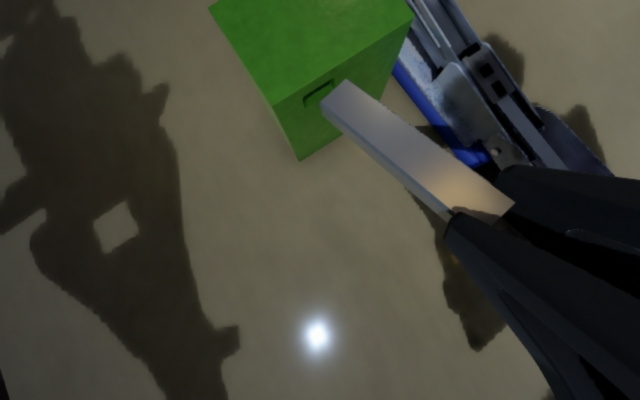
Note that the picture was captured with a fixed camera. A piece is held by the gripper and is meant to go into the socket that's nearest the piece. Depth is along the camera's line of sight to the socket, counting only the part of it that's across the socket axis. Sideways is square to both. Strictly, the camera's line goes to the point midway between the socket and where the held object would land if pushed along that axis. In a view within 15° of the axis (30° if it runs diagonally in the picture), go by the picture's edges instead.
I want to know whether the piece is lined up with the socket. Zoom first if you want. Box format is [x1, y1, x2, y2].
[240, 30, 510, 300]
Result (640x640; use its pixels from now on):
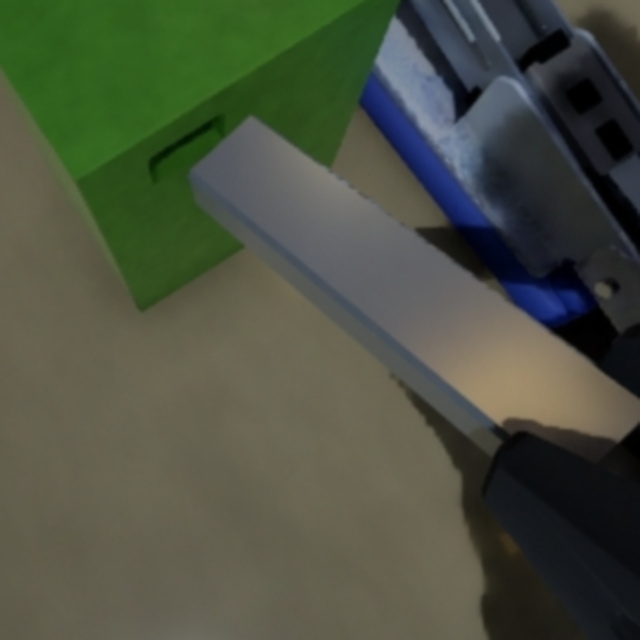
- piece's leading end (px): (224, 159)
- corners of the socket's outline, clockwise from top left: (147, 159), (224, 110), (223, 140), (152, 185)
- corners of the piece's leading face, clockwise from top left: (186, 173), (255, 111), (259, 146), (195, 203)
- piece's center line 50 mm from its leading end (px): (567, 431)
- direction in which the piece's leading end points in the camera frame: [-0.64, -0.68, 0.34]
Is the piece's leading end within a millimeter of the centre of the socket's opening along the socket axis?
no
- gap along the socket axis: 6.6 mm
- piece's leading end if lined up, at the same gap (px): (212, 187)
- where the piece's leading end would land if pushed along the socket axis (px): (197, 119)
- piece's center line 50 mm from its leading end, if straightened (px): (452, 490)
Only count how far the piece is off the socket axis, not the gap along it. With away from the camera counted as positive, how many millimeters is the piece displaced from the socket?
-4.4 mm
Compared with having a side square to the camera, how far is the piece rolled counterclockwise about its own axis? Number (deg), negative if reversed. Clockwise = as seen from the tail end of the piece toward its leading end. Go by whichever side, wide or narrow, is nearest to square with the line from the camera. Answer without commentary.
-25
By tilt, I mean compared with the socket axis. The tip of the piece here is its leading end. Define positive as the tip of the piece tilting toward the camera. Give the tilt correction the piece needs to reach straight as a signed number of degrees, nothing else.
11
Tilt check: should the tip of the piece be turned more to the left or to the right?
right
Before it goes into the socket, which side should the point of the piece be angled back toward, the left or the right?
It should be angled back toward the right.
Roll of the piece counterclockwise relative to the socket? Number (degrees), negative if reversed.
1
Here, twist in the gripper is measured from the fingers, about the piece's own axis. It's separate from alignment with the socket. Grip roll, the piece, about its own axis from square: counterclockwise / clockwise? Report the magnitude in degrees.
counterclockwise, 1°
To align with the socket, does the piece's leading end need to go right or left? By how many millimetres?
left, 3.2 mm
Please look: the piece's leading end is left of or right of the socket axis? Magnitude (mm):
right, 3.2 mm
